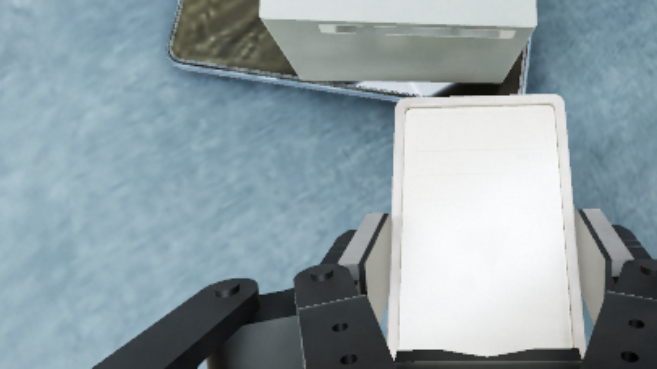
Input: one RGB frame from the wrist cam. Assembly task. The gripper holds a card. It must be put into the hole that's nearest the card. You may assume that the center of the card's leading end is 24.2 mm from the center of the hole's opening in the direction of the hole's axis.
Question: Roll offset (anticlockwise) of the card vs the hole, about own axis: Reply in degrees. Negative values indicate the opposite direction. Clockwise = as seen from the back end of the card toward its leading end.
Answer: 8
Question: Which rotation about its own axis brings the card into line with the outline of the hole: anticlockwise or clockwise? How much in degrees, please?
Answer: clockwise, 8°
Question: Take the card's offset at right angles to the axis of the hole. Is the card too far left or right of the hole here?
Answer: right
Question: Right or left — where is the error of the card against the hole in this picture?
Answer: Right
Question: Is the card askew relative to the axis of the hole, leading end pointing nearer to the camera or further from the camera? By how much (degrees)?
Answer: further, 9°
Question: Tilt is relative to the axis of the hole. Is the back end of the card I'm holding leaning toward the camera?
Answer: Yes.
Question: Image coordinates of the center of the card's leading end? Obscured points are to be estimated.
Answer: (479, 98)
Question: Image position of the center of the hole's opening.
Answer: (418, 31)
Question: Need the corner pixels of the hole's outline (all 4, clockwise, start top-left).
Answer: (332, 25), (502, 30), (499, 37), (335, 32)
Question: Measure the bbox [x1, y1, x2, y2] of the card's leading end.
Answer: [398, 92, 560, 103]
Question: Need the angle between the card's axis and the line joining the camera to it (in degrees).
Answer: 65°
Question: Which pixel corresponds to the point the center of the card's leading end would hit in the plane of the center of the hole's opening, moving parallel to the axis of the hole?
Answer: (477, 30)
